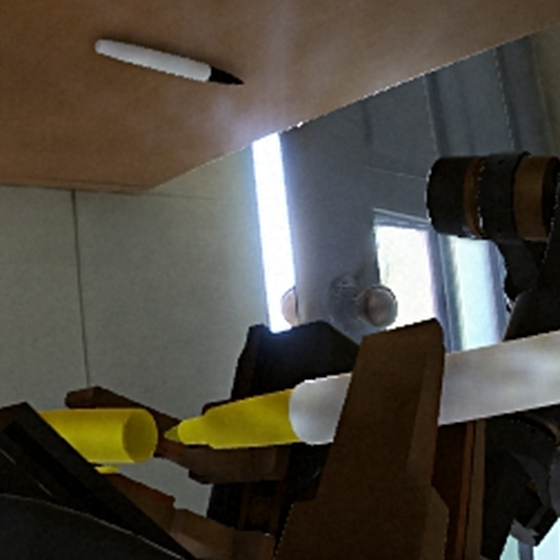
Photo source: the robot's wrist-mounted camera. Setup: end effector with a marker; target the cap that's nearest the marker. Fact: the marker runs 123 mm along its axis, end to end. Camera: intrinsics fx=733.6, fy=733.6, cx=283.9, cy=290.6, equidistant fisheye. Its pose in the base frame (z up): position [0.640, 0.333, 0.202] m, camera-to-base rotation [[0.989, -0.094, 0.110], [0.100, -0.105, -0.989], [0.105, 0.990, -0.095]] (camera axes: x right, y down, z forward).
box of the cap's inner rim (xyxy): [123, 411, 155, 459]
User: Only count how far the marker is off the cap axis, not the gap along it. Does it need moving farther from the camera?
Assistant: Yes.
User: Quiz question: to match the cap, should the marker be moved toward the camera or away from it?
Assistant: Away from it
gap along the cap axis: 15.3 mm
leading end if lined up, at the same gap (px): [190, 435]
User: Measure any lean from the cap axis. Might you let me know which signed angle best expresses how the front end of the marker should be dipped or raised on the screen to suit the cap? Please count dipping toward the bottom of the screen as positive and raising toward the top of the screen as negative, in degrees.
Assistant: -6°
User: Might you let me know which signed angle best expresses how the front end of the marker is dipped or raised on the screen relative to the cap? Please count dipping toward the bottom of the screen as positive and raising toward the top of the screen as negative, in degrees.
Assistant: +6°
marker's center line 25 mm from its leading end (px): [258, 421]
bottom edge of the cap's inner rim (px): [140, 459]
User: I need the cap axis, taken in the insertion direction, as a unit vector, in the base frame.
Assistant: [-0.81, -0.58, -0.02]
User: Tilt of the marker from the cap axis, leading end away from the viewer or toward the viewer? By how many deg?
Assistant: 3° away
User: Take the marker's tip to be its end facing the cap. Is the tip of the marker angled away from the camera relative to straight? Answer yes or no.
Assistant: yes
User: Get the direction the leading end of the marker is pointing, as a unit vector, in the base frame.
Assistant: [-0.78, -0.62, 0.09]
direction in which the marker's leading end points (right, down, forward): [-0.83, 0.23, 0.52]
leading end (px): [165, 435]
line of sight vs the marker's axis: 48°
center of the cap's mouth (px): [140, 435]
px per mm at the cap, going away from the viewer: 2.7
